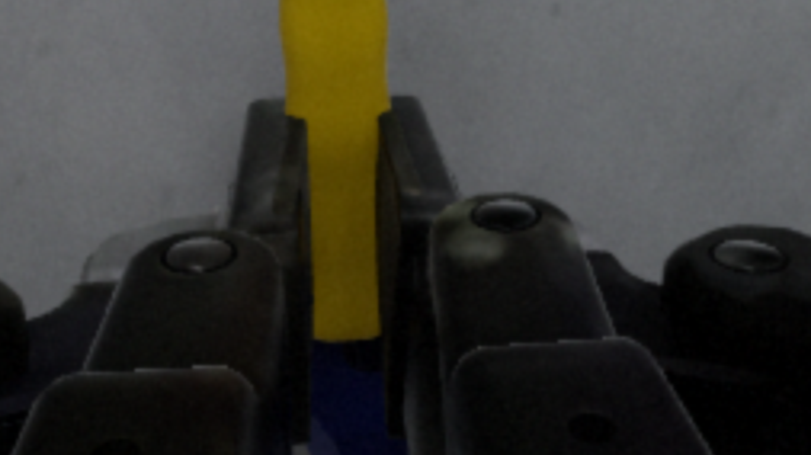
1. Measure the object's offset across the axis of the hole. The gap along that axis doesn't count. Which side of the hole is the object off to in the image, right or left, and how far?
Left, 6.3 mm
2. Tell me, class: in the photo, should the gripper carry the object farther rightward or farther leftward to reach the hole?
It should carry it farther rightward.
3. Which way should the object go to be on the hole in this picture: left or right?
right
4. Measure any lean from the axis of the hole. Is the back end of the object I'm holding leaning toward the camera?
No.
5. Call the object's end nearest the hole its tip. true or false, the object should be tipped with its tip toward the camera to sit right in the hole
false
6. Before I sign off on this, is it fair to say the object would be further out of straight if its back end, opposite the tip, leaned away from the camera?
Yes
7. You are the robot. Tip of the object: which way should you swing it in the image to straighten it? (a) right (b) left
a
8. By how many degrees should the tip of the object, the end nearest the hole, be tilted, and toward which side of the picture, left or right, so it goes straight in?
17° to the right
